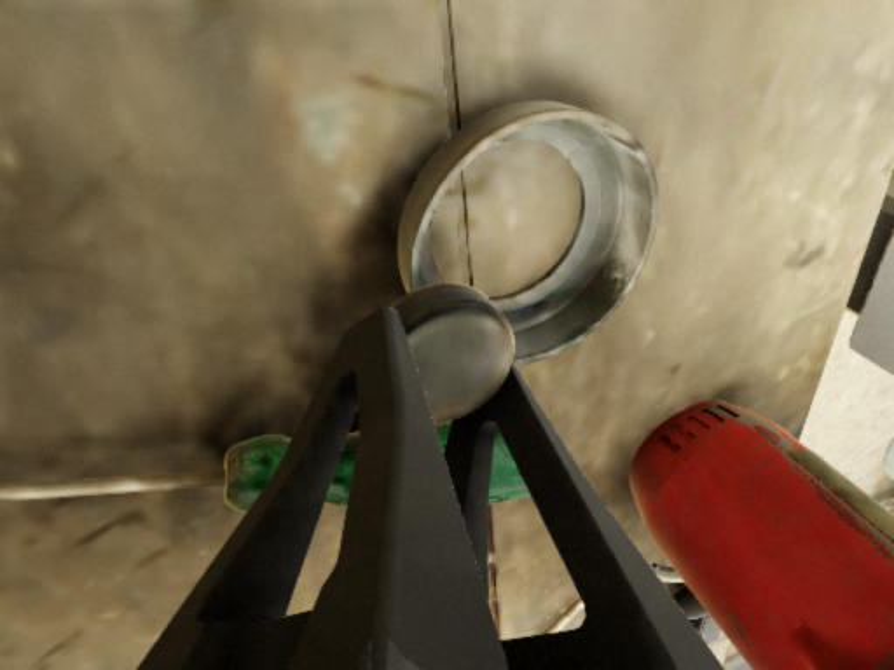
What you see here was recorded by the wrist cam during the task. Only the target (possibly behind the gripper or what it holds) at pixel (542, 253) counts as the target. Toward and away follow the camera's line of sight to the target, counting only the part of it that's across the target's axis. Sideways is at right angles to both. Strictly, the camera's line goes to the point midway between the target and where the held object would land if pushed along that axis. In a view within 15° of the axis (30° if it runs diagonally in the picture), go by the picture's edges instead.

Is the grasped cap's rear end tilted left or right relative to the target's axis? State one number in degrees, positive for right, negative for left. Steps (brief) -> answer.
Leading end at [433, 342]
10 mm back along its center line: [449, 367]
If it were straight, that would be at [450, 367]
The difference has a component of 0.5 px left
At about 4.61 px/mm, that's 0.5 / 4.61 = 0.1 mm
Its rear end leans asin(0.1 / 10) = 1° that way, so its leading end points right
Answer: -1
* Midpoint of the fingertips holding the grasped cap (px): [432, 345]
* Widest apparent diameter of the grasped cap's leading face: 139 px
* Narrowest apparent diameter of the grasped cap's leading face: 107 px
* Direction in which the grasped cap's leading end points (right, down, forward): [-0.36, -0.53, 0.77]
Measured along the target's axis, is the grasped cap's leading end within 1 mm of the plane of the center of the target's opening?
Yes
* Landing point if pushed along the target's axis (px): [432, 340]
